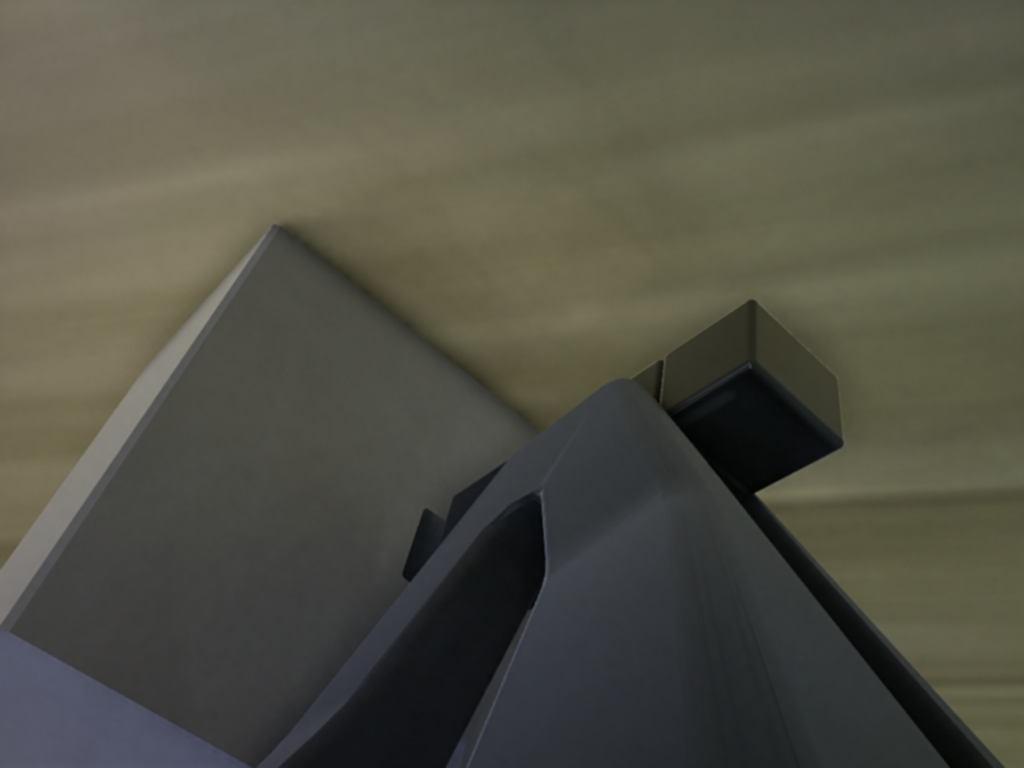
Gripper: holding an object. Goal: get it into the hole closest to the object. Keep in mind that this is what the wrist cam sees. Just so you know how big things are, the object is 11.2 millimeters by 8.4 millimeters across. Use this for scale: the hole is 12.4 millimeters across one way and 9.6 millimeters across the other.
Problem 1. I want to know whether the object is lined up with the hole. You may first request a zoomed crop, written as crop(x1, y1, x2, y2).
crop(170, 168, 770, 768)
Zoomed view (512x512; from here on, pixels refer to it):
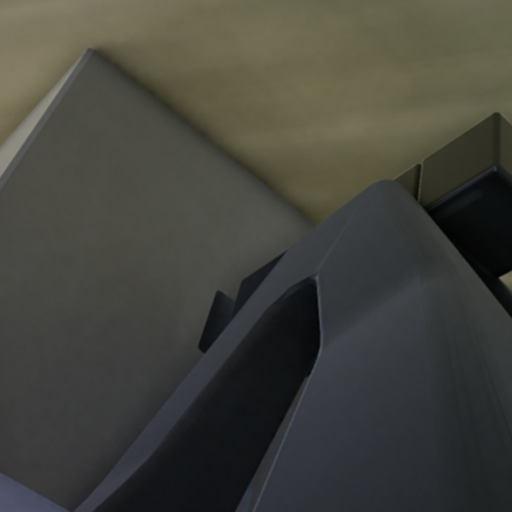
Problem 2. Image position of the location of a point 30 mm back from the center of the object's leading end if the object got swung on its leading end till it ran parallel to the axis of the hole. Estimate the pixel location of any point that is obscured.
(464,216)
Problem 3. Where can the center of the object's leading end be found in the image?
(268,331)
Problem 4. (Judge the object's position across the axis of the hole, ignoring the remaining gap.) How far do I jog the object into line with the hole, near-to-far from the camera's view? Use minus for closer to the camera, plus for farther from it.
+2.7 mm
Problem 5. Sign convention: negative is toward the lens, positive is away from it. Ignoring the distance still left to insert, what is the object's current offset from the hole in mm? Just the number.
-2.7
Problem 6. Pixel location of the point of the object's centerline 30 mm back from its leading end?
(464,215)
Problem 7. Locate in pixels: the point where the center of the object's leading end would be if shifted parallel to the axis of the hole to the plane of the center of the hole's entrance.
(232,352)
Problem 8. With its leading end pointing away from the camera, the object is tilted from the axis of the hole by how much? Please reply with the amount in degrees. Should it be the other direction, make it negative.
-0.1
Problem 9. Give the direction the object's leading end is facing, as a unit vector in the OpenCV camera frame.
[-0.65, 0.48, 0.59]
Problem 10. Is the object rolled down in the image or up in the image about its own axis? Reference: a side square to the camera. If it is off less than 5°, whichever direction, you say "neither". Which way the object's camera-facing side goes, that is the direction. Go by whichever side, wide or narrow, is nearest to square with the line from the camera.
Down
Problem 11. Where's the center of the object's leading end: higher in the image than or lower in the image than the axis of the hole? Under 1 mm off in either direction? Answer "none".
none
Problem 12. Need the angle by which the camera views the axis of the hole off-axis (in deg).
45.5°
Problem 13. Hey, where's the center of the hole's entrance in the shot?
(245,344)
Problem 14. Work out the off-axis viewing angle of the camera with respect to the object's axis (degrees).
47.3°
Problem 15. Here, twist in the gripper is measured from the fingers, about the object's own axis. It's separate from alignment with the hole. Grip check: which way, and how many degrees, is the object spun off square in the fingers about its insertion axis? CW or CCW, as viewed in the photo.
CCW 5.1°
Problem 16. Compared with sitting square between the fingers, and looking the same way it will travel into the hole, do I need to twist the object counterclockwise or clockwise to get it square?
clockwise
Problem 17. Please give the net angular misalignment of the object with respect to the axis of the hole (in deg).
0.1°
